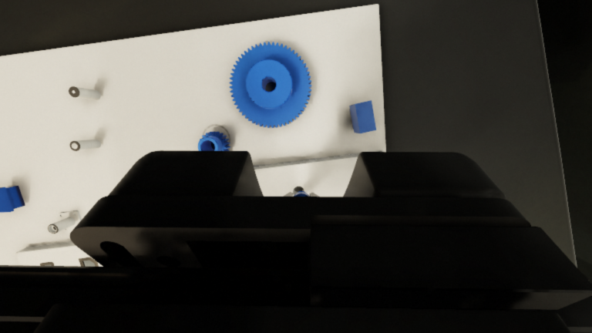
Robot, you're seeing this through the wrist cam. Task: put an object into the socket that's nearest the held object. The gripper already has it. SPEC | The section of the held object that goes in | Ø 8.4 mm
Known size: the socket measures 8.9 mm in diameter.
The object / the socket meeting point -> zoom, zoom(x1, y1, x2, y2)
zoom(250, 140, 350, 240)
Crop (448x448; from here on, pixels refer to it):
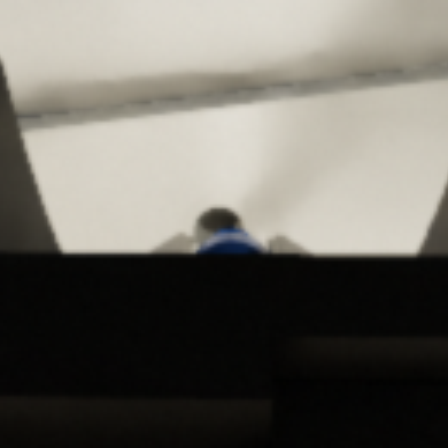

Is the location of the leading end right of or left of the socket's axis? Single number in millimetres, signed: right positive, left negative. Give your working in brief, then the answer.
Leading end at [231, 250], socket at [218, 232]
Gap along the axis ≈ 8.5 mm
Pushed straight in, it lands at [230, 235]
Its miss has a component of 11.0 px right
Scale that way ≈ 5.51 px/mm
Offset = 11.0 / 5.51 = 2.0 mm
=> 2.0

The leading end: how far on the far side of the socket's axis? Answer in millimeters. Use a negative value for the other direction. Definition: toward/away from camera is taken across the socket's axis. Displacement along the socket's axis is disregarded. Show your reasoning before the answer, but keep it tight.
Leading end at [231, 250], socket at [218, 232]
Gap along the axis ≈ 8.5 mm
Pushed straight in, it lands at [230, 235]
Its miss has a component of 4.2 px away from the camera
Scale that way ≈ 5.33 px/mm
Offset = 4.2 / 5.33 = 0.8 mm
=> 0.8
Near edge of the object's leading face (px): [229, 226]
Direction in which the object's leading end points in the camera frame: [0.03, -0.05, 1.00]
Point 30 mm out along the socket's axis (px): [221, 291]
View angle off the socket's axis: 17 deg
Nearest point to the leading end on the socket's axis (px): [219, 247]
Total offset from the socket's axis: 2.1 mm
